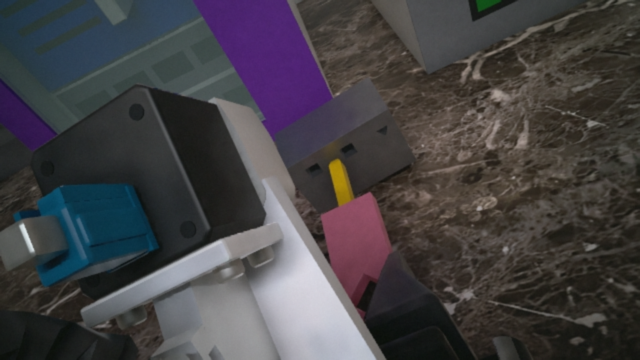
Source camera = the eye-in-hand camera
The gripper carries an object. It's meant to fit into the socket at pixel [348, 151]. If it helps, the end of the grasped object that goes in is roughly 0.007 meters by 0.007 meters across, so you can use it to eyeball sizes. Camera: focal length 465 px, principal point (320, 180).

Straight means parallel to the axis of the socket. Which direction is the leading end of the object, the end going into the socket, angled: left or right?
right
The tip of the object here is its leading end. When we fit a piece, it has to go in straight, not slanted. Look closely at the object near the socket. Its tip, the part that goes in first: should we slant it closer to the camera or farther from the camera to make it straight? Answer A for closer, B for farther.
B
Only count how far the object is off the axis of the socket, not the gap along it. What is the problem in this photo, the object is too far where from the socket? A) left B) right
A
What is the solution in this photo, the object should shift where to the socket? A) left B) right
B
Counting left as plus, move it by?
-8.5 mm
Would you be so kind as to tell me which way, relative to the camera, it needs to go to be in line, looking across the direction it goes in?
Toward the camera
